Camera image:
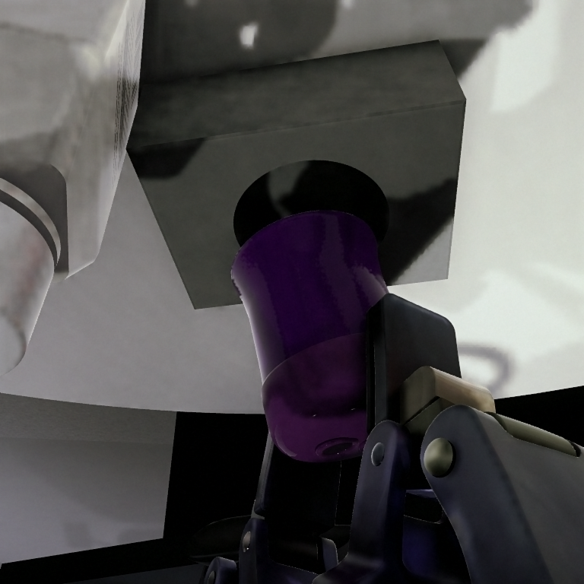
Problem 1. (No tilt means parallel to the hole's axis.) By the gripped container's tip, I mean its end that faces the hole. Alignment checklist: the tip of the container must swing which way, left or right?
right

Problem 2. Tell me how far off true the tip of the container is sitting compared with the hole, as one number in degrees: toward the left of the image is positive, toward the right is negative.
11°

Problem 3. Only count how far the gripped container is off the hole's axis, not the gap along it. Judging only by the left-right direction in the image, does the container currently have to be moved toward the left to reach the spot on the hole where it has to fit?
No

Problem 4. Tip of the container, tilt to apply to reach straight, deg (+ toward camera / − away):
-9°

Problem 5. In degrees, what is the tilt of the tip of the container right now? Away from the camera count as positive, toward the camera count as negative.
-9°

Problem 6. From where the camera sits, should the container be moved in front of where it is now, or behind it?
in front
